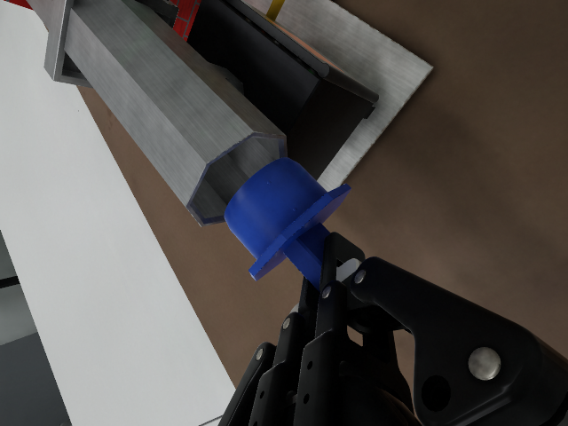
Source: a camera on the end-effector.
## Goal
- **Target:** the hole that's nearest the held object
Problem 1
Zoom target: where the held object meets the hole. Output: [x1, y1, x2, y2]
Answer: [140, 80, 380, 320]
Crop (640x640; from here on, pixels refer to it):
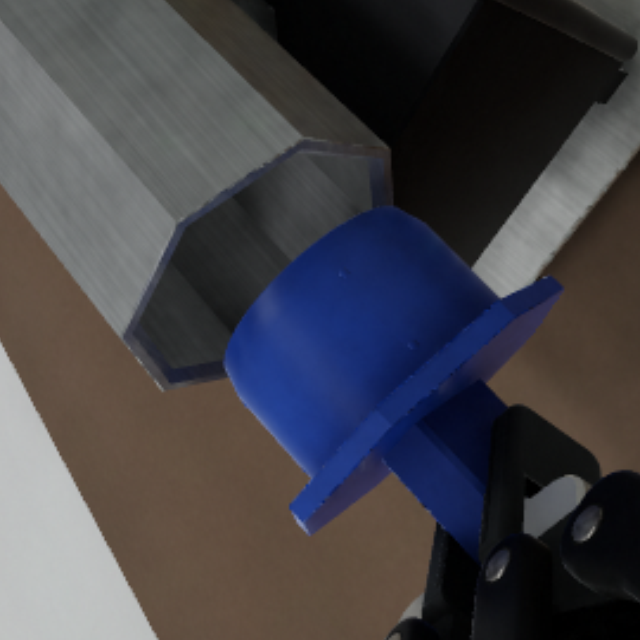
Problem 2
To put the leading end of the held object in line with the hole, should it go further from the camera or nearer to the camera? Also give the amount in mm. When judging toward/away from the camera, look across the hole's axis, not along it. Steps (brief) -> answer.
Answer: Leading end at [316, 293], hole at [274, 274]
Gap along the axis ≈ 4.8 mm
Pushed straight in, it lands at [301, 277]
Its miss has a component of 20.8 px further from the camera
Scale that way ≈ 2.54 px/mm
Offset = 20.8 / 2.54 = 8.2 mm
=> Nearer, 8.2 mm
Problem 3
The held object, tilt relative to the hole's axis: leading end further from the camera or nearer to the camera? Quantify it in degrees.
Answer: Nearer, 9°
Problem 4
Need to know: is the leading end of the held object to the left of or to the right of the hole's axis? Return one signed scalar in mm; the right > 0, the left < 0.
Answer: 3.5
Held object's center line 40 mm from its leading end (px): [459, 444]
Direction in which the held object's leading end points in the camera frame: [-0.68, -0.71, 0.19]
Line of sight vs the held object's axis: 73°
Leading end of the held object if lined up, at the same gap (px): [289, 291]
